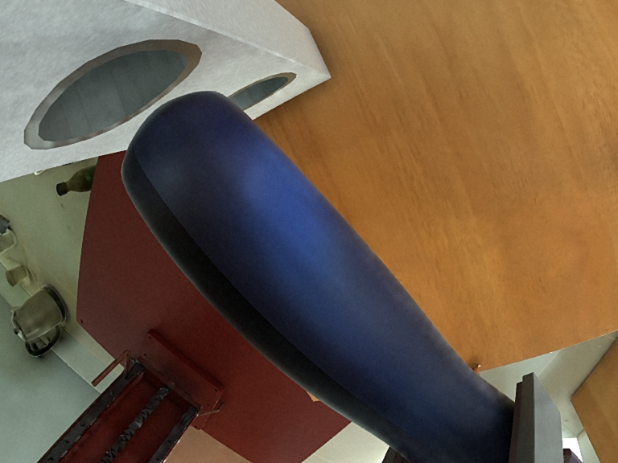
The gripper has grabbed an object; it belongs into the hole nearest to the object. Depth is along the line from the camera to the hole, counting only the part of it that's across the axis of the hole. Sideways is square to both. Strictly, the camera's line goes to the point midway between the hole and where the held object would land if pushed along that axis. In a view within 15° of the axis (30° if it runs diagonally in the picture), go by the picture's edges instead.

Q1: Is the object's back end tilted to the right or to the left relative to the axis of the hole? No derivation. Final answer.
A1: Right

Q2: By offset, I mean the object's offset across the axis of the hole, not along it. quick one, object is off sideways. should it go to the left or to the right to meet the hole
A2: to the left

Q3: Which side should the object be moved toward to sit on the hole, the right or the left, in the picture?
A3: left

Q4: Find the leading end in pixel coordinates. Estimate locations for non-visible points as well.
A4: [157, 119]

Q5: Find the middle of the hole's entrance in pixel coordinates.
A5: [112, 98]

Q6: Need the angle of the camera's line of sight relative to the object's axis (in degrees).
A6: 72

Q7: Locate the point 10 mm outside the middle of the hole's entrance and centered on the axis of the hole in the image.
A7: [129, 141]

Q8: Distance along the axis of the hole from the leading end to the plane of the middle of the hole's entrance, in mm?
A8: 9 mm

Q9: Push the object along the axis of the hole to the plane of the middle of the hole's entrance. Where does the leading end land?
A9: [143, 82]

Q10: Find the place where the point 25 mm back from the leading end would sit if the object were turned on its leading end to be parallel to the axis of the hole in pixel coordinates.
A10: [210, 229]
